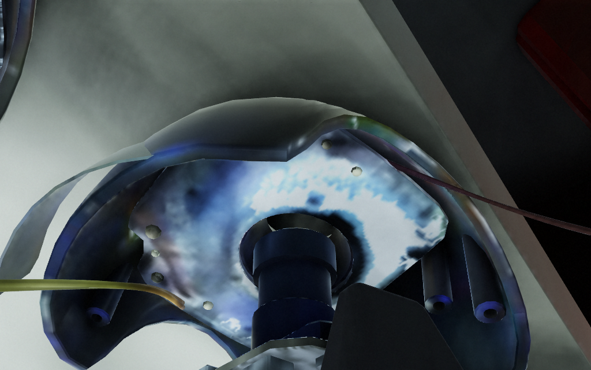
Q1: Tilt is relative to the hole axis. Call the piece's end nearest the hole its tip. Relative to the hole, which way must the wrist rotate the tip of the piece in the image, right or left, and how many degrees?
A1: Right, 8 degrees

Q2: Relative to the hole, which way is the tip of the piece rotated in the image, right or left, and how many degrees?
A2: Left, 8 degrees

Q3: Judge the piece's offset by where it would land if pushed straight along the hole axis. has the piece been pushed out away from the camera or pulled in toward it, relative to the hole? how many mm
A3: pulled in toward the camera, 5.6 mm

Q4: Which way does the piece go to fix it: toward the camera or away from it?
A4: Away from the camera, 5.6 mm.

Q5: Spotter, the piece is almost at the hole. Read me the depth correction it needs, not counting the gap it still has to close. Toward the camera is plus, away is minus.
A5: -5.6 mm

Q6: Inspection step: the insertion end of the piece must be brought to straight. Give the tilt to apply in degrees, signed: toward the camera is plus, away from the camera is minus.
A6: -15°

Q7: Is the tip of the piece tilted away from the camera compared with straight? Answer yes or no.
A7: no
